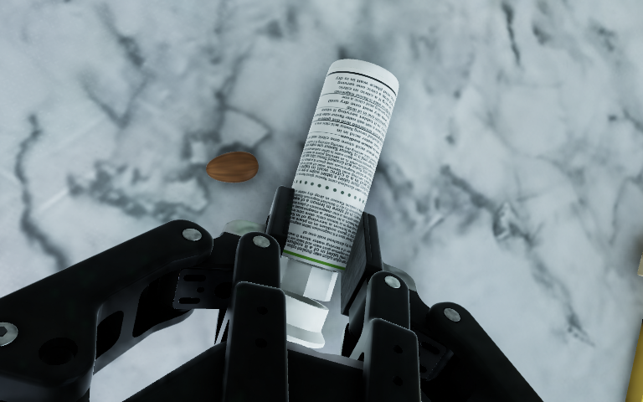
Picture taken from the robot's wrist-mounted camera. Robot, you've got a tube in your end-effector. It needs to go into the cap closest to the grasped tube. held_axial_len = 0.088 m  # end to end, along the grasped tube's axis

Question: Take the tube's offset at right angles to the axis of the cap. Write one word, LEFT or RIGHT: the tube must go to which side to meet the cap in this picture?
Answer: LEFT
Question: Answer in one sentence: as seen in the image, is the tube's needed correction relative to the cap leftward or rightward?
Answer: Its needed correction is leftward.
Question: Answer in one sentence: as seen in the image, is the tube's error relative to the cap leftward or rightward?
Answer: Its error is rightward.
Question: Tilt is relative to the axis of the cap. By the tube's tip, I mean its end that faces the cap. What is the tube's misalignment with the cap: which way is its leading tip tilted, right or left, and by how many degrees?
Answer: Right, 6 degrees
